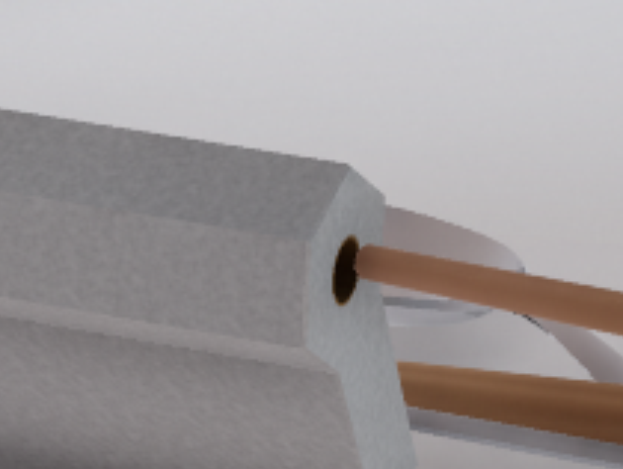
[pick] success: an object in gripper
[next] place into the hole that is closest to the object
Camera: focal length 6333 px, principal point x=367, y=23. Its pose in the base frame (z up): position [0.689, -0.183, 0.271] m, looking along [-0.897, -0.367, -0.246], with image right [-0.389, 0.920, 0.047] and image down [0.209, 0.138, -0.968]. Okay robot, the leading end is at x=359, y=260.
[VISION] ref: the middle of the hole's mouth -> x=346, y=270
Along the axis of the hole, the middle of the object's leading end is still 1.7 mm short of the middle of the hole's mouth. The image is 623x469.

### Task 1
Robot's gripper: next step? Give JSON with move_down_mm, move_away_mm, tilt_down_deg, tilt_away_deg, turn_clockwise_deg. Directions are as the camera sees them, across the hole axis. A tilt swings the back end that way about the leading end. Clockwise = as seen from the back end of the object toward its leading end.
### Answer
{"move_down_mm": 1.6, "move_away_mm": 0.3, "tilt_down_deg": -2, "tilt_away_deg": 0, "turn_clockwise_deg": 0}
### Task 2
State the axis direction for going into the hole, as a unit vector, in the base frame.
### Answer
[0.00, -1.00, 0.00]
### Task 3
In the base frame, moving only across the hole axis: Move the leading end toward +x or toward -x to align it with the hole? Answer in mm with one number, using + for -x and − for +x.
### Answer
0
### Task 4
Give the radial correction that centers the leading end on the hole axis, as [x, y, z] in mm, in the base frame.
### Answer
[0.2, 0.0, -1.6]
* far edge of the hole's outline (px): x=358, y=272
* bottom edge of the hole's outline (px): x=340, y=303
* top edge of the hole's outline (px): x=351, y=238
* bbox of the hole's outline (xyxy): [333, 238, 359, 302]
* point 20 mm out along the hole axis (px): x=491, y=295
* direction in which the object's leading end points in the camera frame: [-0.91, -0.17, 0.37]
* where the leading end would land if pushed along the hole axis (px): x=347, y=258
